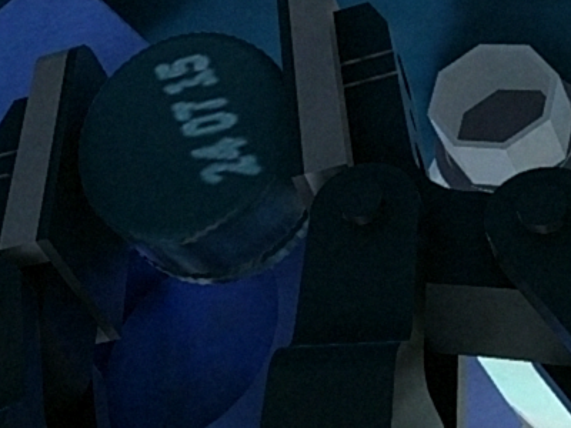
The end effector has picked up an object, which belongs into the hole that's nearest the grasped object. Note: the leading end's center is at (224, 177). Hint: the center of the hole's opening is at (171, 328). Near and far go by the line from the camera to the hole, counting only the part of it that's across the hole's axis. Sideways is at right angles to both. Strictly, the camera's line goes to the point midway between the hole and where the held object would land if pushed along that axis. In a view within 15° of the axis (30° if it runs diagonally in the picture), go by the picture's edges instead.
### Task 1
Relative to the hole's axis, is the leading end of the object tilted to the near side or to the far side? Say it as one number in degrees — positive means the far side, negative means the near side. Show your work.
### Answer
If it were straight, the object would be seen about 42° from end-on
It's seen about 28° from end-on
Its tail end leans 42 - 28 = 14° to the near side, so its leading end points to the far side
Final answer: 14

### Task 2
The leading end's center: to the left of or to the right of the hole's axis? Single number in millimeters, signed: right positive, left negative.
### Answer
20.1

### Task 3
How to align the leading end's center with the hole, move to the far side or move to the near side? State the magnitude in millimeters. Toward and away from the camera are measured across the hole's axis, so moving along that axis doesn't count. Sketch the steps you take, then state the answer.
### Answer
Leading end at (224, 177), hole at (171, 328)
Gap along the axis ≈ 13.1 mm
Pushed straight in, it lands at (261, 222)
Its miss has a component of 11.4 px to the far side
Scale that way ≈ 5.33 px/mm
Offset = 11.4 / 5.33 = 2.1 mm
Final answer: near side, 2.1 mm
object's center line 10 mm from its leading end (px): (201, 151)
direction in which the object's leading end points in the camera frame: [0.30, 0.47, 0.83]
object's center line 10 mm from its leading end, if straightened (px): (192, 138)
